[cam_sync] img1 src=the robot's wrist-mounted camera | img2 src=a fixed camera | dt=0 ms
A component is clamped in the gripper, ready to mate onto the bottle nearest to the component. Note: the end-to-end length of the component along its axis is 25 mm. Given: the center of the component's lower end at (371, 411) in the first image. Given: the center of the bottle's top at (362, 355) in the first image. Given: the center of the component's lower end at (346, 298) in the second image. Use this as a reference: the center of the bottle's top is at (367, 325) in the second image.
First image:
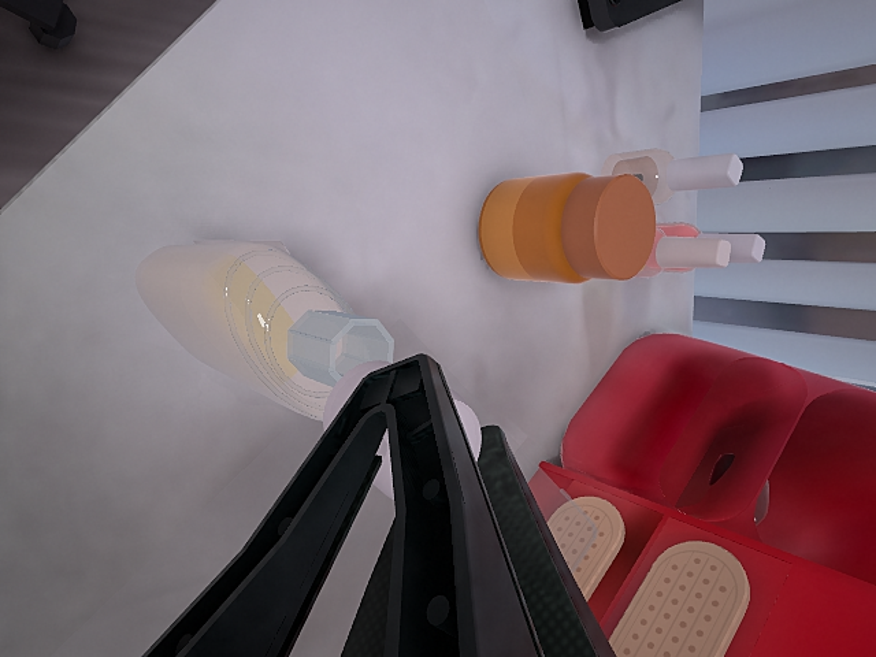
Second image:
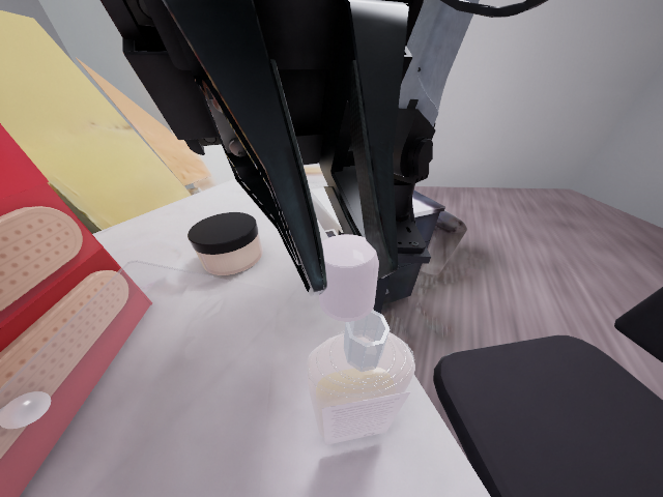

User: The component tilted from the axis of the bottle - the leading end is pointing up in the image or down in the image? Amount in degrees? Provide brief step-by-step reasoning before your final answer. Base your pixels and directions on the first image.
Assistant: Leading end at (371, 411)
10 mm back along its center line: (397, 427)
If it were straight, that would be at (400, 423)
The difference has a component of 5.1 px down in the image
At about 5.41 px/mm, that's 5.1 / 5.41 = 0.9 mm
Its rear end leans asin(0.9 / 10) = 5° that way, so its leading end points up in the image
Final answer: Up, 5°

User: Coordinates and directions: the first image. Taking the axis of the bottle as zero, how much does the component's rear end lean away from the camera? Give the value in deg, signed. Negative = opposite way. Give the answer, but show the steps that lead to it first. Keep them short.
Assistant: If it were straight, the component would be seen about 36° from end-on
It's seen about 36° from end-on
Its rear end leans 36 - 36 = 0°
Final answer: 0
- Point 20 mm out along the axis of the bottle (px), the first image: (420, 371)
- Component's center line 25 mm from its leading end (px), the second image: (346, 243)
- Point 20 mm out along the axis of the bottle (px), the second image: (373, 289)
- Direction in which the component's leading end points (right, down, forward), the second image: [0.05, 0.84, 0.53]
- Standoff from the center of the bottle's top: 7.1 mm
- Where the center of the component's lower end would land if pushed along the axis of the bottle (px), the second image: (346, 310)
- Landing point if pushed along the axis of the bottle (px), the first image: (353, 403)
